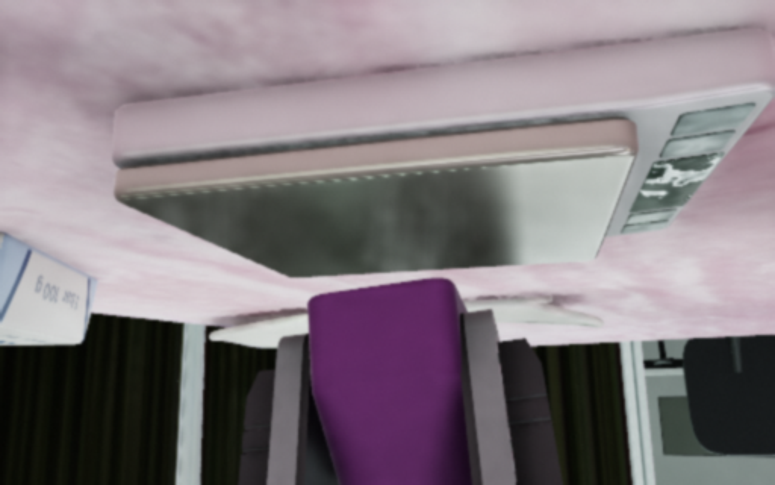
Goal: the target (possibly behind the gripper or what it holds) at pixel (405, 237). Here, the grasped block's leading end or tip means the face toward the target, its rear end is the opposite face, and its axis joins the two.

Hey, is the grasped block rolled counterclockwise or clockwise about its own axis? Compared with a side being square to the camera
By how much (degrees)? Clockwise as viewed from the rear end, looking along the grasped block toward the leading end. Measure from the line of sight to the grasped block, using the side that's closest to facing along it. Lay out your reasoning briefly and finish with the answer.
Across its leading end, its midline runs from (346, 329) to (469, 313)
Square to the camera, that would run from (345, 327) to (469, 315)
So it's rolled about 9° counterclockwise
So: 9° counterclockwise

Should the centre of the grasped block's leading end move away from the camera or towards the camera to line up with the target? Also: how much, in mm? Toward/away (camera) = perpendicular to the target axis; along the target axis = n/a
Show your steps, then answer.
Leading end at (407, 321), target at (405, 237)
Gap along the axis ≈ 20.9 mm
Pushed straight on, it lands at (404, 229)
Its miss has a component of 8.2 px towards the camera
Scale that way ≈ 0.96 px/mm
Offset = 8.2 / 0.96 = 8.5 mm
So: 8.5 mm away

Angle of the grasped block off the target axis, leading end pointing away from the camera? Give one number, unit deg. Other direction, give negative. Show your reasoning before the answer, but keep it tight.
If it were straight, the grasped block would be seen about 84° from end-on
It's seen about 77° from end-on
Its rear end leans 84 - 77 = 7° towards the camera, so its leading end points away from the camera
So: 7

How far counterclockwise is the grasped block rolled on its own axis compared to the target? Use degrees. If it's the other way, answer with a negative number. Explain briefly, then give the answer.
Across its leading end, its midline runs from (346, 329) to (469, 313)
Matched to the target, that would run from (347, 329) to (469, 313)
So it's rolled about 1° clockwise
So: -1

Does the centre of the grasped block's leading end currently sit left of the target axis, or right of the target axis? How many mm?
0.2 mm left

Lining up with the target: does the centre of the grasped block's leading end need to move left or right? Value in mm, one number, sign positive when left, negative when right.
-0.2

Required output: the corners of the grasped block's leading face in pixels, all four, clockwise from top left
(299, 295), (451, 273), (481, 339), (378, 352)

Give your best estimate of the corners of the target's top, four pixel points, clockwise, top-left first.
(98, 197), (647, 149), (597, 261), (289, 279)

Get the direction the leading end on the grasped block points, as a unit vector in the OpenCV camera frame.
[-0.09, -0.94, 0.33]
